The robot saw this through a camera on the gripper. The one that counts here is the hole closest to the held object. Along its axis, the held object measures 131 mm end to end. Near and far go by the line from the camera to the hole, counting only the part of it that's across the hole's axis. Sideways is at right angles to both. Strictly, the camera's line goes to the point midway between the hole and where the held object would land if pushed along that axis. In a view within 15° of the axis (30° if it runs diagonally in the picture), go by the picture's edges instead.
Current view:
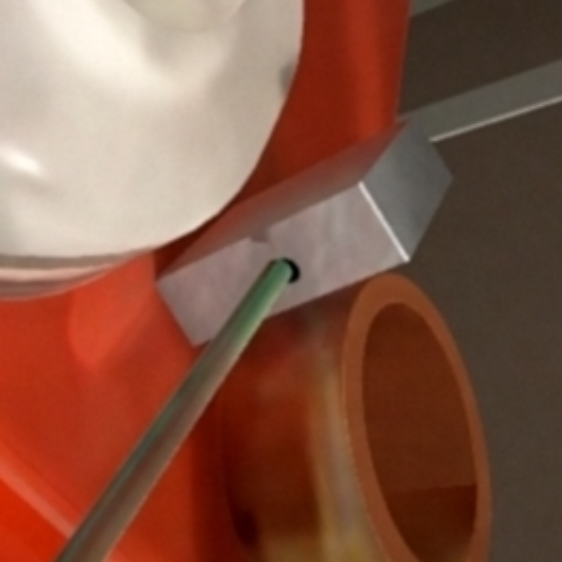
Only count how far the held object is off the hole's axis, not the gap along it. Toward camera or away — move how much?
4.0 mm away from the camera.
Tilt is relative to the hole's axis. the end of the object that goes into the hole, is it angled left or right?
left
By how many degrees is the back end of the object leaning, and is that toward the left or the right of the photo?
3°, toward the right.
